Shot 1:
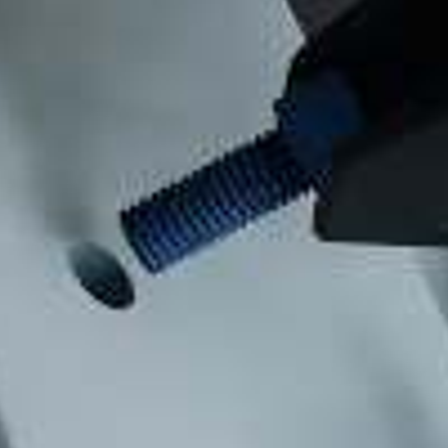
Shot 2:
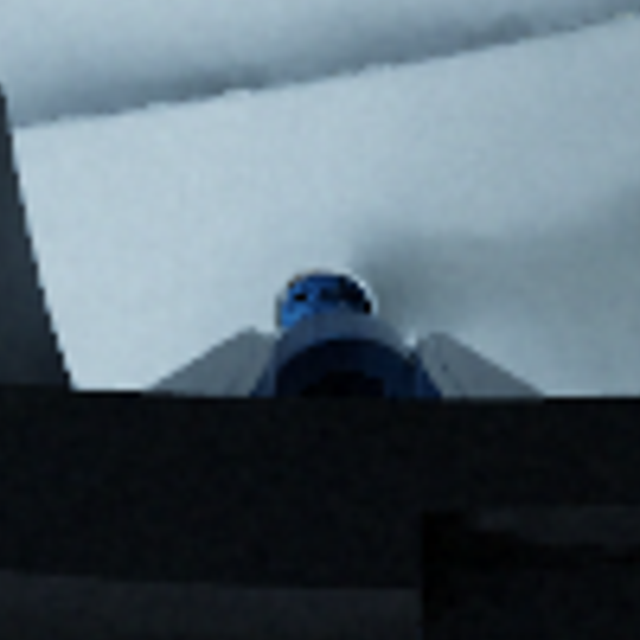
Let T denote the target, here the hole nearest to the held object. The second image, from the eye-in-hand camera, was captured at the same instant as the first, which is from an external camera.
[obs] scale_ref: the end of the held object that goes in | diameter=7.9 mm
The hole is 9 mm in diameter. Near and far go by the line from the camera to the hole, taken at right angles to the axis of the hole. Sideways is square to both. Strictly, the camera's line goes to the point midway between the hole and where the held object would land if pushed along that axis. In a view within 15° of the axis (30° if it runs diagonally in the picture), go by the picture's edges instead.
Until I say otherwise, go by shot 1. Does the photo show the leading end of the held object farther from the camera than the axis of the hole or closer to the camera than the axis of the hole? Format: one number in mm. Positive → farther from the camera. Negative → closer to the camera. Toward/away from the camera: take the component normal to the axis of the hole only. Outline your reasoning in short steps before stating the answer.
Leading end at [136, 244], hole at [102, 273]
Gap along the axis ≈ 5.5 mm
Pushed straight in, it lands at [102, 272]
Its miss has a component of 1.3 px farther from the camera
Scale that way ≈ 4.81 px/mm
Offset = 1.3 / 4.81 = 0.3 mm
=> +0.3

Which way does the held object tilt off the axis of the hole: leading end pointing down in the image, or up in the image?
Up

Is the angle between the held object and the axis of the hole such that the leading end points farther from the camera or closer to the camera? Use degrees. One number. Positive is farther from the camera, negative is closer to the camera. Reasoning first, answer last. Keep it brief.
If it were straight, the held object would be seen about 60° from end-on
It's seen about 79° from end-on
Its tail end leans 79 - 60 = 19° farther from the camera, so its leading end points closer to the camera
=> -19
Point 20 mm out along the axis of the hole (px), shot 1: [229, 166]
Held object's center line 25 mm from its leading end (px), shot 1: [341, 133]
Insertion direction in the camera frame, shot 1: [-0.76, 0.47, 0.45]
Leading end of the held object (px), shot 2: [326, 311]
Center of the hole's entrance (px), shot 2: [325, 313]
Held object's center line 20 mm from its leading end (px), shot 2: [339, 379]
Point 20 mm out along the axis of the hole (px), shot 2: [319, 296]
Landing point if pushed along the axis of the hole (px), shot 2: [327, 315]
